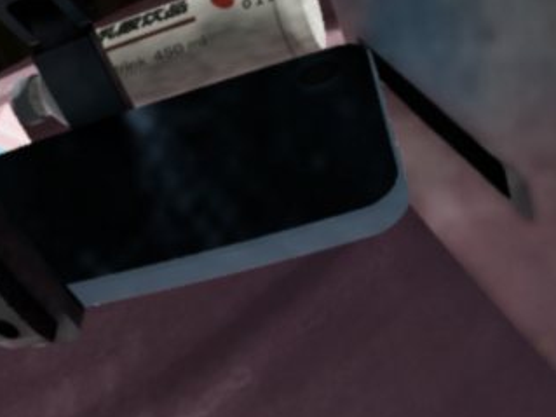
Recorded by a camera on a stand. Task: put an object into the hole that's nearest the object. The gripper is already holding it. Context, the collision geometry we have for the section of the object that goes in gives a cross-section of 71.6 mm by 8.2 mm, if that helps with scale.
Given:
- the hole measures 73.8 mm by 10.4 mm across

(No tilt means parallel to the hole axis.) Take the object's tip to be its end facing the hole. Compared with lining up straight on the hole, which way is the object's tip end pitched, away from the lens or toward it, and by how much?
Toward the lens, 12°
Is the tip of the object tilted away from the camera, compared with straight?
No
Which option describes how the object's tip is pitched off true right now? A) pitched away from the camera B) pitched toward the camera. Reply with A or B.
B
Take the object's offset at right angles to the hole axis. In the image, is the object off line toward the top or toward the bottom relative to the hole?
Toward the top
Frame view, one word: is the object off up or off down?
up
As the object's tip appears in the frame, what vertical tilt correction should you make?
Tip tilted up
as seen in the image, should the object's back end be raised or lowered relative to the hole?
it should be lowered.
